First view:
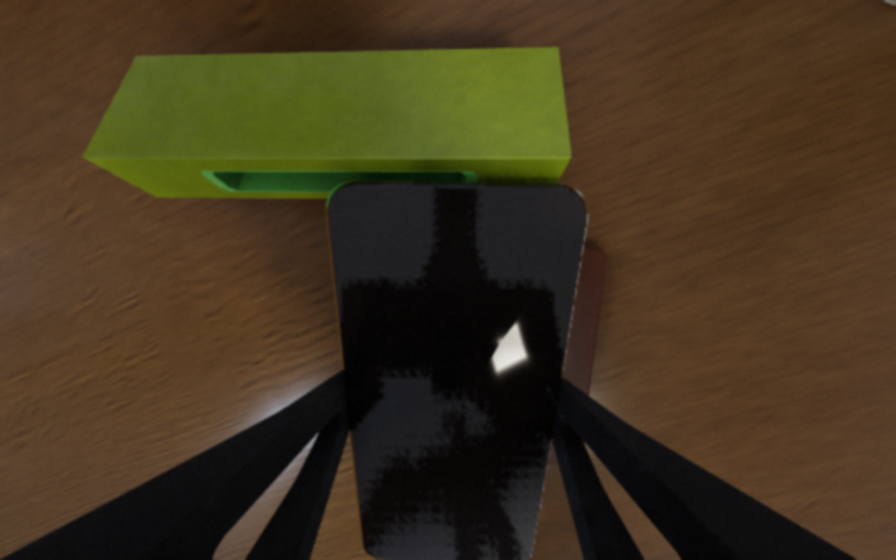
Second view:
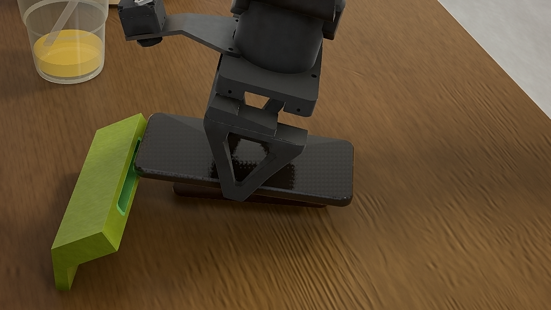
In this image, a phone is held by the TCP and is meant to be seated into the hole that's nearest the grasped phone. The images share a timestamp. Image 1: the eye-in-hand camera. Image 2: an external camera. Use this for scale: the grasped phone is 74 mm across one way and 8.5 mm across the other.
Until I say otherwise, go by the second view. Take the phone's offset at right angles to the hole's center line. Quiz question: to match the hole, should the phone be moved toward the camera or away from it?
Toward it
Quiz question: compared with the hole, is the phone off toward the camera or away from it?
Away from it
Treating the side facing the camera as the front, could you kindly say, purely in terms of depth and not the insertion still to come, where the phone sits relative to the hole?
Behind it
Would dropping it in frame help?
Yes
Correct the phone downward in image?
Yes
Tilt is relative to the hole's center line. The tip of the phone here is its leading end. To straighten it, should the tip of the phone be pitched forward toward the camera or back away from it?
The tip should be pitched back away from the camera.
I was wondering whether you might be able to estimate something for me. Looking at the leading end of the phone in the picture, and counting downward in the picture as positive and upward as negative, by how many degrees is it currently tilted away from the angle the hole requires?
-29°
